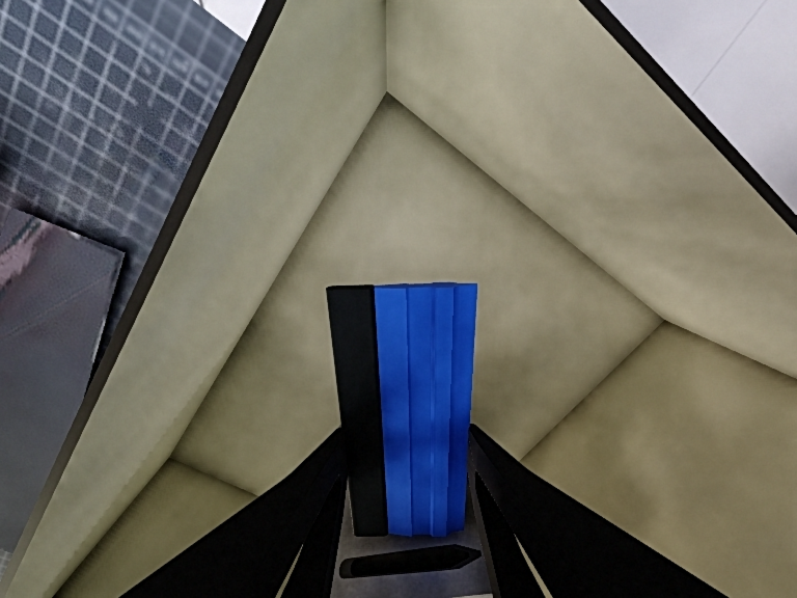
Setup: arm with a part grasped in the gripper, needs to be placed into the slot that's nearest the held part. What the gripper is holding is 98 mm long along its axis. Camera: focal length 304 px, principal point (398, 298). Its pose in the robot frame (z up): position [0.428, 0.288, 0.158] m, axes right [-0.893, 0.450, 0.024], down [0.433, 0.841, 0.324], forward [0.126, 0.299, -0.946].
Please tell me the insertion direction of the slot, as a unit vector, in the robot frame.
[0.29, 0.96, 0.00]
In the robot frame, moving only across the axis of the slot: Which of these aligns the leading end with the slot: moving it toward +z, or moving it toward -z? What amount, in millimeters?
+z, 8 mm
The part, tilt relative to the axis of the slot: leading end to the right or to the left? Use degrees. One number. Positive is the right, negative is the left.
-8
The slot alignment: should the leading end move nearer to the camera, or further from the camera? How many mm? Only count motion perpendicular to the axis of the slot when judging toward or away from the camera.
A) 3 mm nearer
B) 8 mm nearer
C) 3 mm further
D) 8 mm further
B
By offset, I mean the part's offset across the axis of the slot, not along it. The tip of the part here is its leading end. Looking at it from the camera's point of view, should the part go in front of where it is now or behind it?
front
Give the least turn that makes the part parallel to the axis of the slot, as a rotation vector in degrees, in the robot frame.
[0, 0, 8]
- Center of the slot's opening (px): (409, 561)
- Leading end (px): (408, 529)
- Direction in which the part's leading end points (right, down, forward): [0.03, 0.95, 0.32]
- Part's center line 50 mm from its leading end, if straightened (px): (384, 426)
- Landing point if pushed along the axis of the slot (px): (409, 536)
